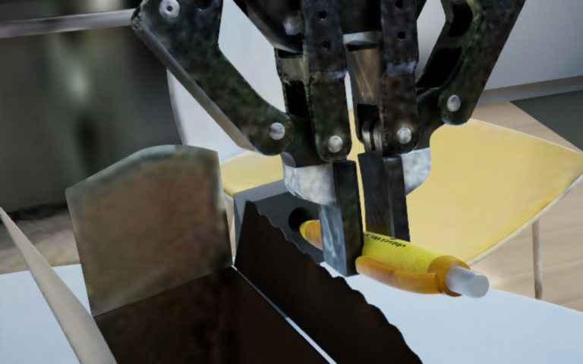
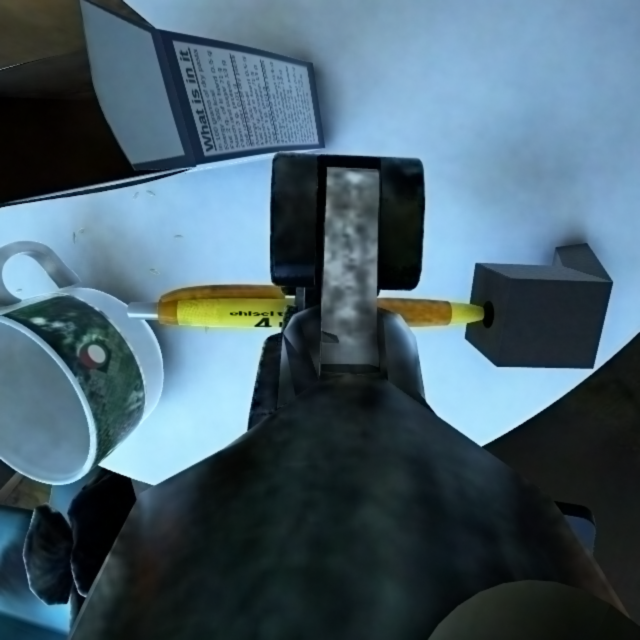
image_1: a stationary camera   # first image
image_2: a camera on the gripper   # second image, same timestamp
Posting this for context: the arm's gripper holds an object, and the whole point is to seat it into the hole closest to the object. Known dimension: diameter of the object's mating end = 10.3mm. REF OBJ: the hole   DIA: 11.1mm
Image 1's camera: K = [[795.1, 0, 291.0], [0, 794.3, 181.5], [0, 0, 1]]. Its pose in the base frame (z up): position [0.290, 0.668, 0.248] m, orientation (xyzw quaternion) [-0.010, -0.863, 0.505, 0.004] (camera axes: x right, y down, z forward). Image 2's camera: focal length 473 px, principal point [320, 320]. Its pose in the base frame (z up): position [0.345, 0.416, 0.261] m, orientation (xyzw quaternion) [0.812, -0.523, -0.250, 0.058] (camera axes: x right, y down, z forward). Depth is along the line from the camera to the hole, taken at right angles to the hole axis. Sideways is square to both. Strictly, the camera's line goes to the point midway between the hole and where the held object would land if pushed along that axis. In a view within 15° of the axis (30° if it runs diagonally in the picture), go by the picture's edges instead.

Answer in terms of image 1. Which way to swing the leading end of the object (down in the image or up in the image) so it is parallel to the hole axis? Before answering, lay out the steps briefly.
Leading end at [305, 228]
50 mm back along its center line: [349, 243]
If it were straight, that would be at [347, 246]
The difference has a component of 4.0 px up in the image
At about 2.83 px/mm, that's 4.0 / 2.83 = 1.4 mm
Its back end leans asin(1.4 / 50) = 2° that way, so its leading end points down in the image
So: up

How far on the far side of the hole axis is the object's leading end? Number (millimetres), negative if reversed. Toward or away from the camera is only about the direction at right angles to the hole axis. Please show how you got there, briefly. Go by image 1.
Image 1: leading end at [305, 228], hole at [301, 220]
Image 2: leading end at [482, 313], hole at [487, 314]
Let g be the gap along the axis, d the offset away from image 1's camera, and s the offset downward in image 1
s ≈ 2.5 mm
In image 1 it looks 2.7 mm out along the axis: 0.32 g + 0.95 d - 0.01 s = 2.7
In image 2 it looks 2.0 mm out along the axis: 0.91 g + 0.33 d + 0.24 s = 2.0
Solving: g = 0.6 mm, d = 2.7 mm
So: 2.7

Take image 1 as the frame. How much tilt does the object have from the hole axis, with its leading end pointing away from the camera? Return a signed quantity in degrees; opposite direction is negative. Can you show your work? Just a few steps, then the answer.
Leading end at [305, 228]
50 mm back along its center line: [349, 243]
If it were straight, that would be at [347, 246]
The difference has a component of 0.6 px away from the camera
At about 2.63 px/mm, that's 0.6 / 2.63 = 0.2 mm
Its back end leans asin(0.2 / 50) = 0° that way
So: 0

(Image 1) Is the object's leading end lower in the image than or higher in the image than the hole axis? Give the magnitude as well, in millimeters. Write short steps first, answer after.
Leading end at [305, 228], hole at [301, 220]
Gap along the axis ≈ 0.6 mm
Pushed straight in, it lands at [304, 228]
Its miss has a component of 6.0 px down in the image
Scale that way ≈ 2.42 px/mm
Offset = 6.0 / 2.42 = 2.5 mm
So: 2.5 mm lower

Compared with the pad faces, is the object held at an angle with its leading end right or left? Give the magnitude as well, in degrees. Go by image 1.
0°

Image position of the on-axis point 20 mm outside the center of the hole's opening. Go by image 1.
[316, 226]

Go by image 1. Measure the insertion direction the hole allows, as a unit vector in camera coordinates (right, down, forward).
[-0.28, -0.07, 0.96]

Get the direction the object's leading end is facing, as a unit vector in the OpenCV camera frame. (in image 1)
[-0.30, -0.05, 0.95]

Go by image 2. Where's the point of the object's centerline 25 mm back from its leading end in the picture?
[422, 313]

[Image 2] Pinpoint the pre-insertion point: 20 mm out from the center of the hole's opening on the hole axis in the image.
[438, 313]

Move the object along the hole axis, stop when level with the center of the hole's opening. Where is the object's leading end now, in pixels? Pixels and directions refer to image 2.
[484, 313]

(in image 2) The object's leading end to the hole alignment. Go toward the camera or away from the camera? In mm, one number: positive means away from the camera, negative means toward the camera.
-3.7
